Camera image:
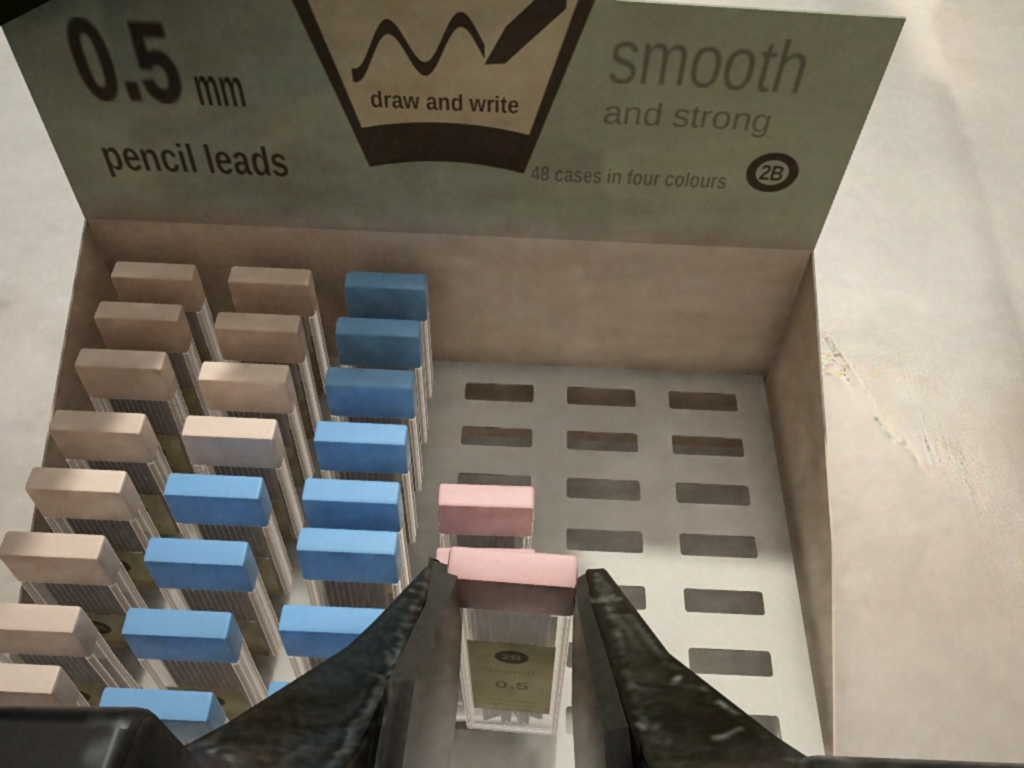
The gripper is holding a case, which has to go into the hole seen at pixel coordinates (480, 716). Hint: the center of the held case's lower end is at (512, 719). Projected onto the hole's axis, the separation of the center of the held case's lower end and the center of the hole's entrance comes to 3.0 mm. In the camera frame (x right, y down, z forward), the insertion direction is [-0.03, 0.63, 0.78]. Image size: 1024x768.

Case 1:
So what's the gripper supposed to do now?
Tilt the case's top 4.4° farther from the camera, pivoting on its leading end. Roll it 2.7° counterclockwise, as seen from its top. Shift the case 0.6 cm left and 0.2 cm farther from the camera. Then push it straight in.
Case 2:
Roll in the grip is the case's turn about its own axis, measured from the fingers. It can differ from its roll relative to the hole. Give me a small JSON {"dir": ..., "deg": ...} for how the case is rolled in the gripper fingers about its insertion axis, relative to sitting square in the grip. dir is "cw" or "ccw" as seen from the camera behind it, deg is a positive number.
{"dir": "cw", "deg": 3.1}
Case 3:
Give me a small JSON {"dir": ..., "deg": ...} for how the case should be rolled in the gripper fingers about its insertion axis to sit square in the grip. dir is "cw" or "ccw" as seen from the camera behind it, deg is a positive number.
{"dir": "ccw", "deg": 3.1}
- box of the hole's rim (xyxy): [436, 700, 524, 732]
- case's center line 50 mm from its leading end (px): (512, 627)
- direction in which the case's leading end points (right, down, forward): [0.00, 0.57, 0.82]
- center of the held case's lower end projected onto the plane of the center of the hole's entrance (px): (512, 724)
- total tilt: 4.6°
